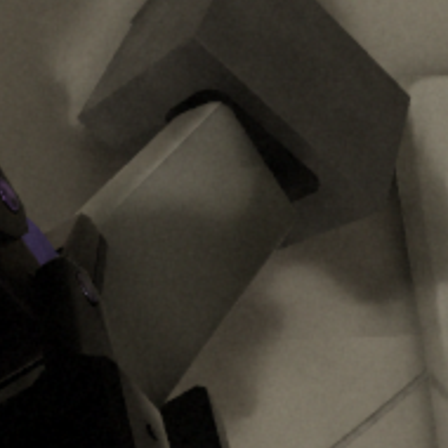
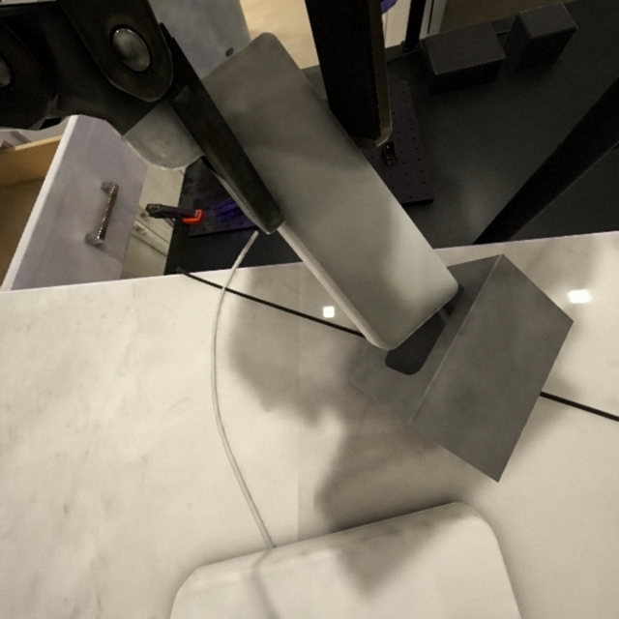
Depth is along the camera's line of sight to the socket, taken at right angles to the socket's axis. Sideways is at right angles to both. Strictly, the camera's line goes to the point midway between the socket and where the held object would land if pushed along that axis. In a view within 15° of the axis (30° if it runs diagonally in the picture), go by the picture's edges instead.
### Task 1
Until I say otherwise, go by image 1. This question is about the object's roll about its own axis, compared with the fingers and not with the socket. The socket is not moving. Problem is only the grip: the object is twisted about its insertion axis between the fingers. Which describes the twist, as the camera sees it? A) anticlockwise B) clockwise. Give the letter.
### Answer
A
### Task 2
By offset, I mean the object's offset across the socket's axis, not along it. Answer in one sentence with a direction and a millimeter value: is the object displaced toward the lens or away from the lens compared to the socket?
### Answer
It is displaced 2 mm toward the lens.
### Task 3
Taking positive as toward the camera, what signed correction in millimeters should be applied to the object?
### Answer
-2 mm
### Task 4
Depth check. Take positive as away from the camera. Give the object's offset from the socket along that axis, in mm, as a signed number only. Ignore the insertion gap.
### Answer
-2
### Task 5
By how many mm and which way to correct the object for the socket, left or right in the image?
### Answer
1 mm left
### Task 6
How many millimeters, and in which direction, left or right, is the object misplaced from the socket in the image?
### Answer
1 mm, right
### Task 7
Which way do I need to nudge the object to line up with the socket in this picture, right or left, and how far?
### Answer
Left, 1 mm
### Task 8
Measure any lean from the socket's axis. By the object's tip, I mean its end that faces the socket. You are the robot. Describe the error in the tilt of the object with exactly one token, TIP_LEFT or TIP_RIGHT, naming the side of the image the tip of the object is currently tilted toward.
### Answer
TIP_RIGHT
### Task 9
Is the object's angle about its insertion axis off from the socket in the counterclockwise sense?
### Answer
No.
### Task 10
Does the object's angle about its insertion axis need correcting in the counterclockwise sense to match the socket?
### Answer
Yes.
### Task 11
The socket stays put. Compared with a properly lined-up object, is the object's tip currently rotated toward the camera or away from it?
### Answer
The tip is rotated 6° away from the camera.
